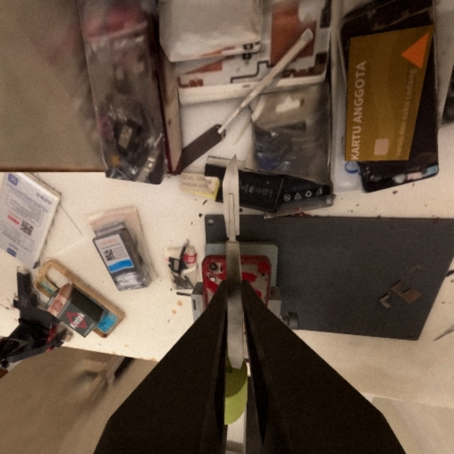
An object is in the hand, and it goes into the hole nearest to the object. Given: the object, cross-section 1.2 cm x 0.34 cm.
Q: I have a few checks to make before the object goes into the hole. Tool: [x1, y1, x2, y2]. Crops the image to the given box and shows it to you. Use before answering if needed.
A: [190, 300, 290, 400]
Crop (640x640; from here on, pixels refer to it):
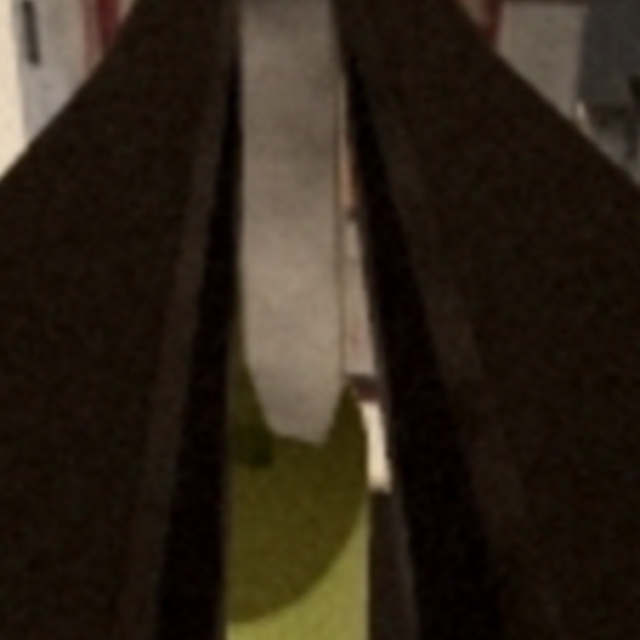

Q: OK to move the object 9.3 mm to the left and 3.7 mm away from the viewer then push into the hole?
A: Not yet. Turn the object 8.7° anticlockwise, as seen from its tail end. Then make that move, and guide it straight in.

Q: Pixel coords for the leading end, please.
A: (298, 427)

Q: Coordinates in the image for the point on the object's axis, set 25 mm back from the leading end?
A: (293, 263)

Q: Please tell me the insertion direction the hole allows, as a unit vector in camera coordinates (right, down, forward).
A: [0.02, 0.95, 0.31]

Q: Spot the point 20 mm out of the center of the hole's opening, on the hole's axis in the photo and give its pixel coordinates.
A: (216, 322)

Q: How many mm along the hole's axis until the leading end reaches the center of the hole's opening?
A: 8.0 mm

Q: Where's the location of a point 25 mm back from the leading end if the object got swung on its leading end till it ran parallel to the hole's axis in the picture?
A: (297, 268)

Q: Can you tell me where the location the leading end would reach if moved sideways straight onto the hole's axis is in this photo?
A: (219, 395)

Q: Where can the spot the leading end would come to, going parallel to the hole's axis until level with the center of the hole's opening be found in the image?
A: (299, 474)
